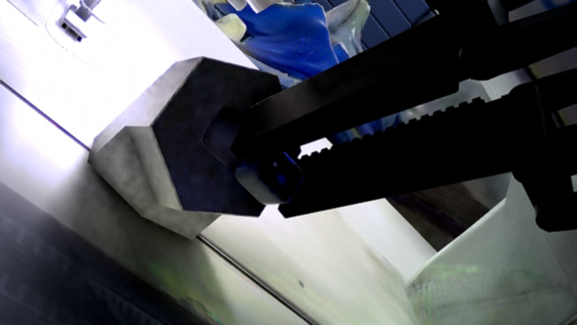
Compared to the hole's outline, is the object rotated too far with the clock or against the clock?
with

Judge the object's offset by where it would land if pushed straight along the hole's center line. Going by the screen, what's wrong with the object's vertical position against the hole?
It's low

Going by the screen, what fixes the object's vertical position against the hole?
Bring it higher

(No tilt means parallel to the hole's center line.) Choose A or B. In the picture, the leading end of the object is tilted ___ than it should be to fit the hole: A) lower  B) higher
A

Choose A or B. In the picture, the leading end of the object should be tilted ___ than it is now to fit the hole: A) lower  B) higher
B

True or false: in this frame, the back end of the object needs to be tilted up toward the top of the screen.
False

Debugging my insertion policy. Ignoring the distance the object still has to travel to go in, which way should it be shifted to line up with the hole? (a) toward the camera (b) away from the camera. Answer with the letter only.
a

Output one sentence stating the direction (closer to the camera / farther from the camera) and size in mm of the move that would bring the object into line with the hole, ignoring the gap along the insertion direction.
Move it 3.4 mm closer to the camera.
